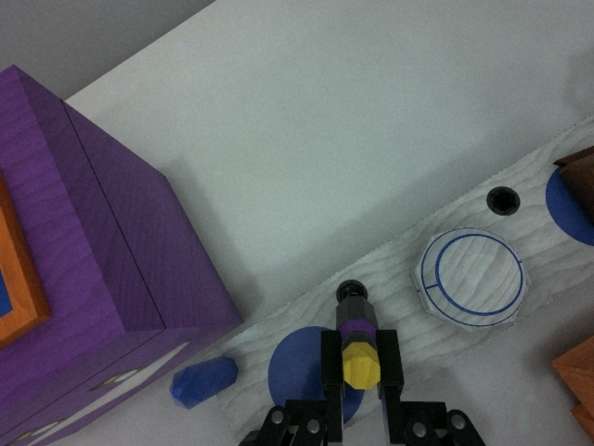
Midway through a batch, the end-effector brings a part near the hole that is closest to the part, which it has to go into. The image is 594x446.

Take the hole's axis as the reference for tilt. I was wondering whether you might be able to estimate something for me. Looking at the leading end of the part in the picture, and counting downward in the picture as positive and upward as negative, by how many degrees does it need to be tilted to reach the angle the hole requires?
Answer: +25°
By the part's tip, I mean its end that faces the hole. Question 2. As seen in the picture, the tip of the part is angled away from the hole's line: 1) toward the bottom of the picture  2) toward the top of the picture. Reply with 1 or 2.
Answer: 2
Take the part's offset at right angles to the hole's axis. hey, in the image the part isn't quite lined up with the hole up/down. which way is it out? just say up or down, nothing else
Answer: down
